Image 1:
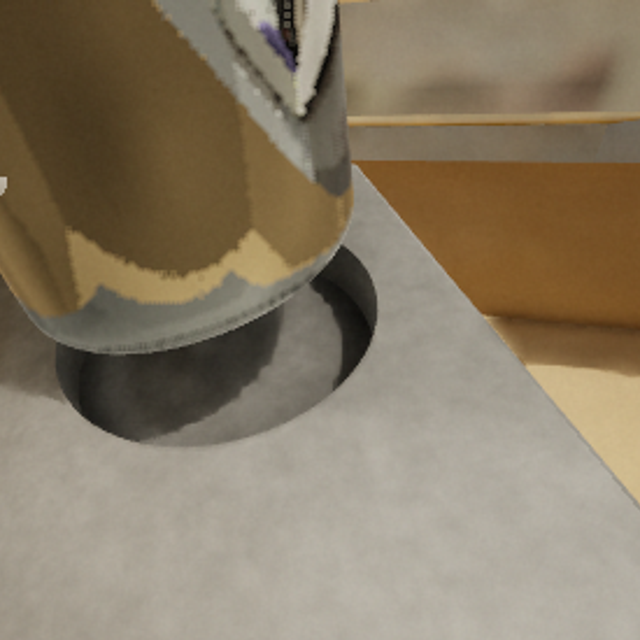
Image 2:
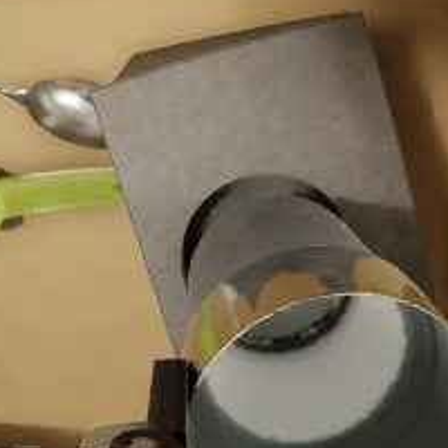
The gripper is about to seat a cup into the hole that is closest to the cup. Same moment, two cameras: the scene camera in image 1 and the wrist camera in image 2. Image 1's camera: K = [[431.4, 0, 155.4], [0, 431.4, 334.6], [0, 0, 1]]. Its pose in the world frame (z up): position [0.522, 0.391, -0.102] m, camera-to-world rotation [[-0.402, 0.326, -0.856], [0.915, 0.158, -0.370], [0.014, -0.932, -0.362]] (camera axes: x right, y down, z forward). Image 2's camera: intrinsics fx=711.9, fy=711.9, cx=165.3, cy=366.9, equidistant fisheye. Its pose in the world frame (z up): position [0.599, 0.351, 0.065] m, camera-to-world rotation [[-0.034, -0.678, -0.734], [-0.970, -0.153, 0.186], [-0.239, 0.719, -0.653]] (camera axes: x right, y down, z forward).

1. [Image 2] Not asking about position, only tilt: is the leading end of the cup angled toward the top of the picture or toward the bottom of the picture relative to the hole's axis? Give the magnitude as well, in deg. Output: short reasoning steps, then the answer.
Leading end at (274, 274)
50 mm back along its center line: (300, 340)
If it were straight, that would be at (282, 317)
The difference has a component of 23.5 px toward the bottom of the picture
At about 3.53 px/mm, that's 23.5 / 3.53 = 6.7 mm
Its rear end leans asin(6.7 / 50) = 8° that way, so its leading end points toward the top of the picture
Answer: 8 degrees up
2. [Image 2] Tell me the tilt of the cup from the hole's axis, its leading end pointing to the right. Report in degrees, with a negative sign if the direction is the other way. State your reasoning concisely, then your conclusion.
Leading end at (274, 274)
50 mm back along its center line: (300, 340)
If it were straight, that would be at (282, 317)
The difference has a component of 19.9 px to the right
At about 3.67 px/mm, that's 19.9 / 3.67 = 5.4 mm
Its rear end leans asin(5.4 / 50) = 6° that way, so its leading end points to the left
Answer: -6
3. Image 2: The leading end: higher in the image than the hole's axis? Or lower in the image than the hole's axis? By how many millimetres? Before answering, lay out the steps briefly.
Leading end at (274, 274), hole at (268, 260)
Gap along the axis ≈ 6.3 mm
Pushed straight in, it lands at (273, 270)
Its miss has a component of 9.5 px toward the bottom of the picture
Scale that way ≈ 2.84 px/mm
Offset = 9.5 / 2.84 = 3.3 mm
Answer: 3.3 mm lower
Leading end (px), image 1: (187, 271)
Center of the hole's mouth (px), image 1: (201, 307)
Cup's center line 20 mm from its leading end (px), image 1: (151, 166)
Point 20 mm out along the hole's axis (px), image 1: (174, 215)
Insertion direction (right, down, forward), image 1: [0.29, 0.70, 0.66]
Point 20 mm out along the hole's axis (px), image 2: (270, 274)
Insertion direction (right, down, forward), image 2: [0.10, -0.35, 0.93]
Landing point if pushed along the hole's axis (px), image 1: (195, 296)
